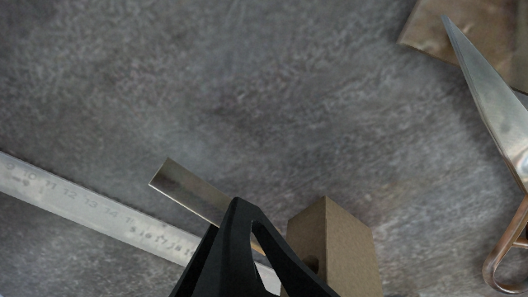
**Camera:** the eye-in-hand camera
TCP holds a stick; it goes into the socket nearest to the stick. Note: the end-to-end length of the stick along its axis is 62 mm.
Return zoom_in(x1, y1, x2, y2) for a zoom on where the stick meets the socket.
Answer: zoom_in(160, 107, 350, 297)
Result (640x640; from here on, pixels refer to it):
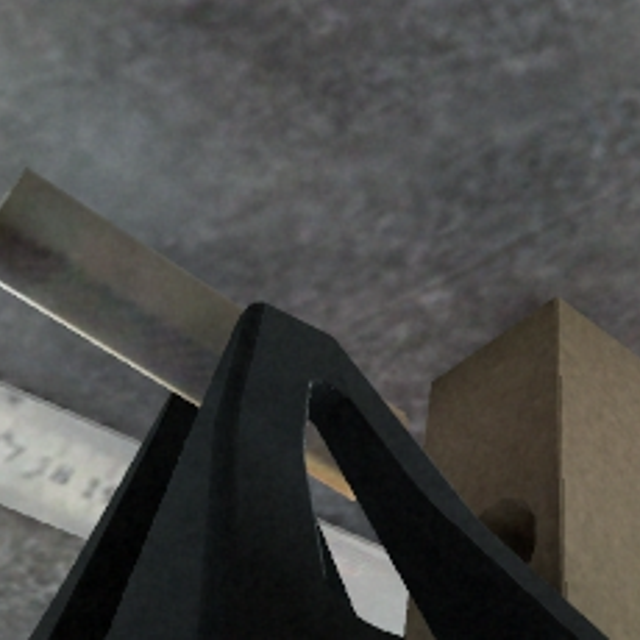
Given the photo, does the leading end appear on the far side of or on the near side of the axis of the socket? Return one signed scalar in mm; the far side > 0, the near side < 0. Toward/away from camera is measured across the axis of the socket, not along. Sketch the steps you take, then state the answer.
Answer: Leading end at [377, 455], socket at [493, 554]
Gap along the axis ≈ 17.8 mm
Pushed straight in, it lands at [471, 515]
Its miss has a component of 37.9 px to the far side
Scale that way ≈ 4.08 px/mm
Offset = 37.9 / 4.08 = 9.3 mm
=> 9.3
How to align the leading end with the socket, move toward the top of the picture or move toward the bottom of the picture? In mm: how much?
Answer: Down, 2.8 mm
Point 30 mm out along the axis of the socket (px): [321, 445]
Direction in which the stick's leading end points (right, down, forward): [0.78, 0.57, 0.27]
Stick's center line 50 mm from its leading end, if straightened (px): [78, 263]
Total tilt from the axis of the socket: 1 degree
